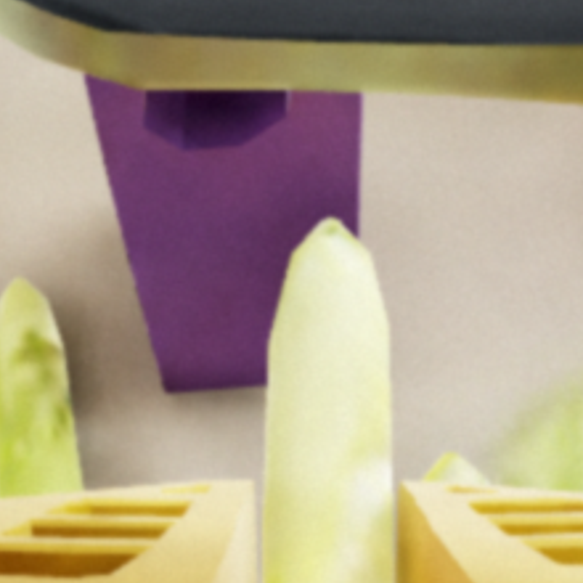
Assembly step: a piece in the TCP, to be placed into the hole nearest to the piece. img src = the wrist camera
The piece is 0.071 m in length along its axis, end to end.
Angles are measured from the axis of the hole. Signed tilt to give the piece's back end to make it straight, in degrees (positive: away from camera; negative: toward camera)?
-14°

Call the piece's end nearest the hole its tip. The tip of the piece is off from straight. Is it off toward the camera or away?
toward

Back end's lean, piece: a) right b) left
b

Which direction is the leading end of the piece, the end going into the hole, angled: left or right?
right

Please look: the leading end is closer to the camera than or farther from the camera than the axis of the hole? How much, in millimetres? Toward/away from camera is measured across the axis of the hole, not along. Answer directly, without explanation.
Farther, 14 mm

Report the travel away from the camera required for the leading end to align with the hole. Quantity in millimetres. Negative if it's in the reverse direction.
-14

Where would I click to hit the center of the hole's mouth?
(216, 100)

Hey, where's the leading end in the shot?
(330, 221)

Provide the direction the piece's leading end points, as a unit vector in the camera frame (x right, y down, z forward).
[-0.03, -0.95, 0.30]

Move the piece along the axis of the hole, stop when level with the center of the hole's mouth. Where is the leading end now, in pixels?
(325, 178)

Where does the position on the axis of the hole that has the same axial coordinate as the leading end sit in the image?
(216, 143)

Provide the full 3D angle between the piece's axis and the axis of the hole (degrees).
15 deg
